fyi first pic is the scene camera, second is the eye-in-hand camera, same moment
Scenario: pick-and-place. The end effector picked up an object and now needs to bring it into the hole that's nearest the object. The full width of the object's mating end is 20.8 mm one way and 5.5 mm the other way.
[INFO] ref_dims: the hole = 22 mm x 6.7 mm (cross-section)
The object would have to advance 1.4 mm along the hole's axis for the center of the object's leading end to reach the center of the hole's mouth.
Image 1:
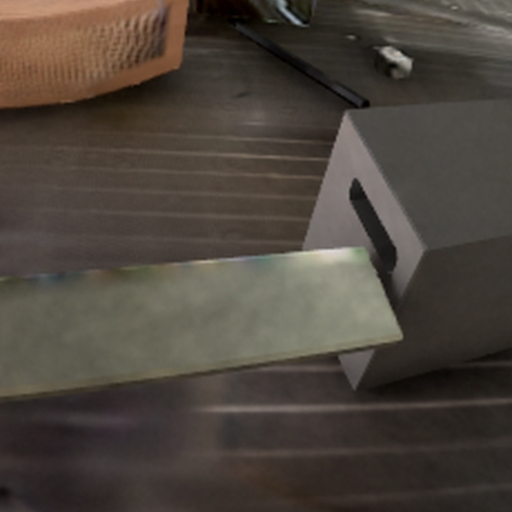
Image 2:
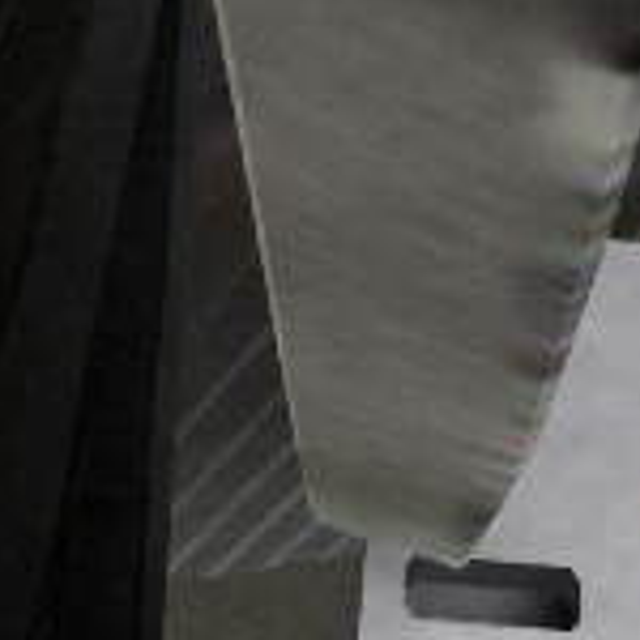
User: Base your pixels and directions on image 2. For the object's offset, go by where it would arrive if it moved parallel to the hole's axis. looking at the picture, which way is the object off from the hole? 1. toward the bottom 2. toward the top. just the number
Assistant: 2

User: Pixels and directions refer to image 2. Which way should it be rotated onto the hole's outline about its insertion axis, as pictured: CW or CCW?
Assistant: CCW

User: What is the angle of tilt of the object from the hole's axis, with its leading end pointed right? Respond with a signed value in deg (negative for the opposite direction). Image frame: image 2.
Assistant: -1

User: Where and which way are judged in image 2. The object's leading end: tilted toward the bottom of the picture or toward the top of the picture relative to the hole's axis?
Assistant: up

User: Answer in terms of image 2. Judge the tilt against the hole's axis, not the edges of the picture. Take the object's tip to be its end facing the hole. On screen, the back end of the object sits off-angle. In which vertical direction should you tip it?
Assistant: Up
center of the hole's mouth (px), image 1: (372, 224)
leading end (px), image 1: (384, 295)
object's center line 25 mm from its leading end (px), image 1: (265, 313)
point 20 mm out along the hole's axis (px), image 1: (279, 239)
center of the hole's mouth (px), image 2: (492, 592)
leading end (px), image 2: (391, 523)
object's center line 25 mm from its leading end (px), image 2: (391, 500)
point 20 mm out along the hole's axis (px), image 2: (496, 565)
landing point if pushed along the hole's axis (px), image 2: (391, 525)
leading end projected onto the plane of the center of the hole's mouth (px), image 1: (390, 293)

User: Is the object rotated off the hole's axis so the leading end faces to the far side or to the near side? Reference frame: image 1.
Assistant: far side

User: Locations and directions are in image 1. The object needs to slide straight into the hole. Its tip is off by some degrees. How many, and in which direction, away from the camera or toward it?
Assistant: 2 degrees, away from the camera.
